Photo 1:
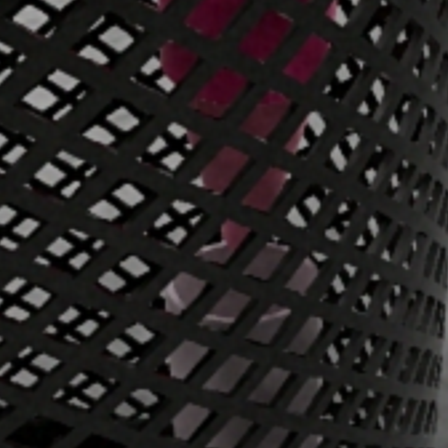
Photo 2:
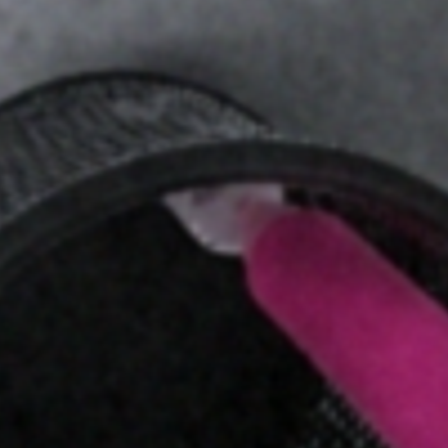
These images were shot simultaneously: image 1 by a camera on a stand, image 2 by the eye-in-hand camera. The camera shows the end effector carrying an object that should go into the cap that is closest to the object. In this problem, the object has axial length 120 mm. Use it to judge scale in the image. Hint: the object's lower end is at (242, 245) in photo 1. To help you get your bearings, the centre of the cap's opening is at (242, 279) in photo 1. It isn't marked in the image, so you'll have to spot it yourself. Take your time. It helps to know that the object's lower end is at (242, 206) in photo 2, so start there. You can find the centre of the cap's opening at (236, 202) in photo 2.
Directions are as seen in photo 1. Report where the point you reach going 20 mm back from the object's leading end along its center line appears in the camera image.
(245, 82)
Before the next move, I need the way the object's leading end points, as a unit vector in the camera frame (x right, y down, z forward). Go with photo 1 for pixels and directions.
[0.07, 0.73, 0.68]
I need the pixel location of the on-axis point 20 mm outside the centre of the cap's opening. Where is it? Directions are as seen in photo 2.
(268, 232)
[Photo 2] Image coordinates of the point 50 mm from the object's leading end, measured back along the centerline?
(385, 345)
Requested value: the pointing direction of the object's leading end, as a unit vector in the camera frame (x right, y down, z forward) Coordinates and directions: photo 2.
[-0.38, -0.32, 0.87]
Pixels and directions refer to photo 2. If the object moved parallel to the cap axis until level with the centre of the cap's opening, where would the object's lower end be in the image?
(236, 200)
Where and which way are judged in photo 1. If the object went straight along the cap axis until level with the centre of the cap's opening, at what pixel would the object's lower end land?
(243, 278)
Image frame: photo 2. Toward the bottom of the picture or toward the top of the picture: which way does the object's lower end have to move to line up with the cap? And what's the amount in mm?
0 mm
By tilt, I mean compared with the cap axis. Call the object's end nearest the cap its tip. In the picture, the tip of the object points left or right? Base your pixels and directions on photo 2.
left
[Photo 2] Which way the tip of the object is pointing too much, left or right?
It points too much to the left.
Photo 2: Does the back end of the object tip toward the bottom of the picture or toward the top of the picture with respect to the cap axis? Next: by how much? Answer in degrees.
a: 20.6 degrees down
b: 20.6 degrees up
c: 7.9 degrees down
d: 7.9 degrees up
c
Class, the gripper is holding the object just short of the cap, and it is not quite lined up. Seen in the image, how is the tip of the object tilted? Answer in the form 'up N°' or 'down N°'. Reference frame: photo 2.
up 7.9°
